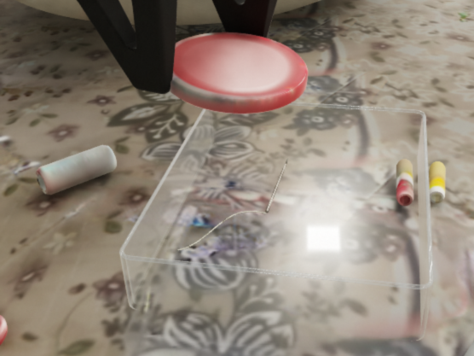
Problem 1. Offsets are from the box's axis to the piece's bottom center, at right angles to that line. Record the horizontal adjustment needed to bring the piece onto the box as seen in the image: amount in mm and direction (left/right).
19.7 mm right

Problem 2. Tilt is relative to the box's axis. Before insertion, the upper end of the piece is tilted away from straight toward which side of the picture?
Right

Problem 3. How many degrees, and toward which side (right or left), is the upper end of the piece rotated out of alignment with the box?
6° to the right

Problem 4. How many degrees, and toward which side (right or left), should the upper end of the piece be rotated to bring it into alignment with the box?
6° to the left

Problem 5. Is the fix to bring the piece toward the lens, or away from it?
Toward the lens, 16.5 mm.

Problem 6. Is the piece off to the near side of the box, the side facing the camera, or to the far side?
far

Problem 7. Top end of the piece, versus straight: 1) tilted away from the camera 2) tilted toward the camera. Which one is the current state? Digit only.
2

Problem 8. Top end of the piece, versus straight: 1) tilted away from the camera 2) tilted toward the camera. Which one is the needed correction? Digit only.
1

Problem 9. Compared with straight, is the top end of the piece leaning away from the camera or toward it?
Toward
